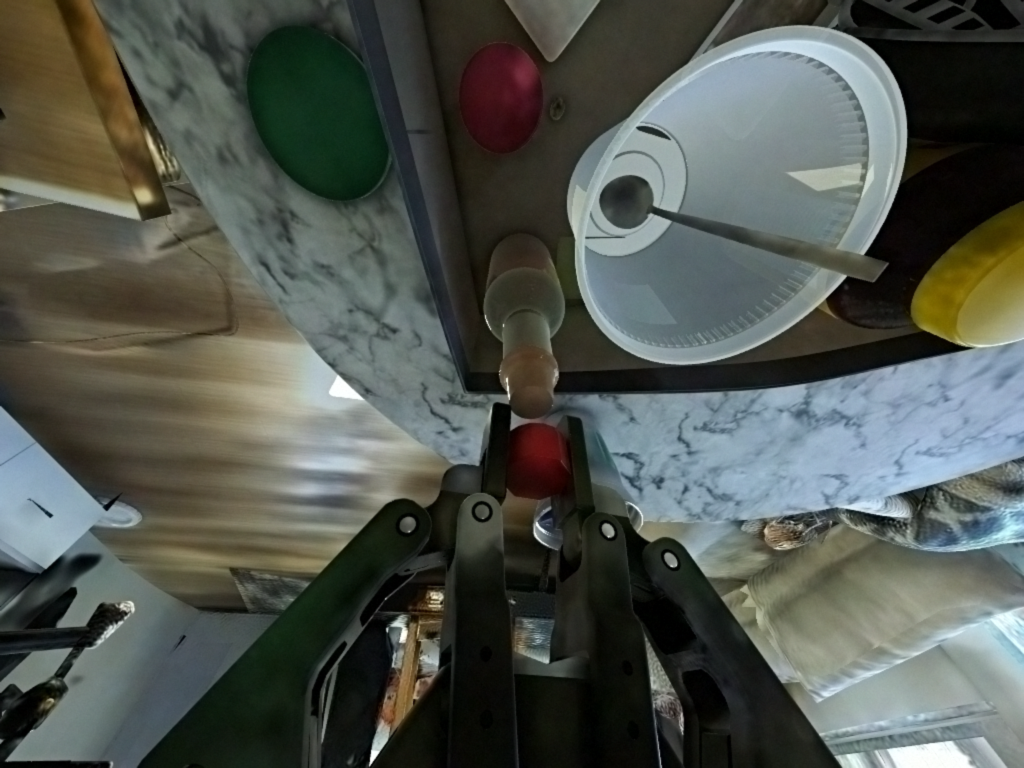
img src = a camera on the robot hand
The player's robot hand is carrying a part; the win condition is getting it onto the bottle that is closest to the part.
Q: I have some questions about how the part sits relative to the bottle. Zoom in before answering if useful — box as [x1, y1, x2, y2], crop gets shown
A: [450, 370, 600, 520]
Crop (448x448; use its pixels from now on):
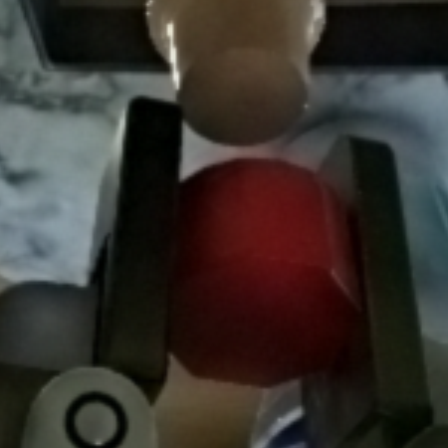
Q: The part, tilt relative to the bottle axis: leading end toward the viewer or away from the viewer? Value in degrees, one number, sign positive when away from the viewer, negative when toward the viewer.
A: 1
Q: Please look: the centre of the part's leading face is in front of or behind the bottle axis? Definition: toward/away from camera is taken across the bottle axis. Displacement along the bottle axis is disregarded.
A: behind
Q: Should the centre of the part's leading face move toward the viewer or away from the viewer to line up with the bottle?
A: toward
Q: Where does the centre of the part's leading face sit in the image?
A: [251, 227]
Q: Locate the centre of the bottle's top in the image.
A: [242, 99]
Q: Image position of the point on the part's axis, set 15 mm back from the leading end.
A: [258, 326]
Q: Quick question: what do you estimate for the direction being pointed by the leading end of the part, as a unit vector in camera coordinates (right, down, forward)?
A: [0.00, -0.60, 0.80]
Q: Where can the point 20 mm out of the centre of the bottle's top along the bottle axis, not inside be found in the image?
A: [250, 212]
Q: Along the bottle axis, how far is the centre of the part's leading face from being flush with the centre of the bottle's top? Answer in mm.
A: 15.6 mm
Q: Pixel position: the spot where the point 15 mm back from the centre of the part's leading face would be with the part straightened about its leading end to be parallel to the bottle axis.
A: [258, 328]
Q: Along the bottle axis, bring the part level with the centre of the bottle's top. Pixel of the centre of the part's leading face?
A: [245, 141]
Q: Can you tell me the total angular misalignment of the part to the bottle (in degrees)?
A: 1 deg
